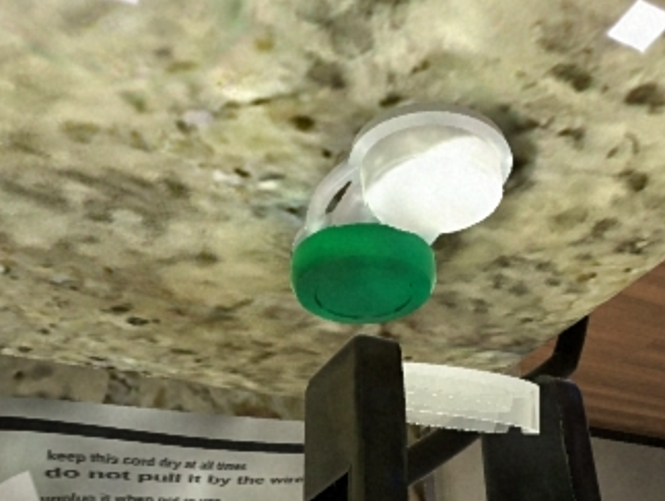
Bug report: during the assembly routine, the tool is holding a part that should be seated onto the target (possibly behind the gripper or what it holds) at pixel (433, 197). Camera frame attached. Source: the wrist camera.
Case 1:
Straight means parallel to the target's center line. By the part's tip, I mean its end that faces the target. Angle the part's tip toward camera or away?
away
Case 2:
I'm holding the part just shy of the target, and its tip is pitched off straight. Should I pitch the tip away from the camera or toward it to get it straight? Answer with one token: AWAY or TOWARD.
AWAY
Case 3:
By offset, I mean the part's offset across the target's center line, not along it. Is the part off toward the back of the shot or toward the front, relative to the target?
Toward the back
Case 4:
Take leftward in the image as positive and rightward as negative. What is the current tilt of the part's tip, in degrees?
-12°
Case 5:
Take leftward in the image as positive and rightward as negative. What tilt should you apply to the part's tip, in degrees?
12°
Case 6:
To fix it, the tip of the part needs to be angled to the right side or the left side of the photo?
It needs to be angled to the left side.
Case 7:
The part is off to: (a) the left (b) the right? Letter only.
a
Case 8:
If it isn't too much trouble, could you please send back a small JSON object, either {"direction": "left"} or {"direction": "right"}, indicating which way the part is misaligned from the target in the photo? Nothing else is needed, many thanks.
{"direction": "left"}
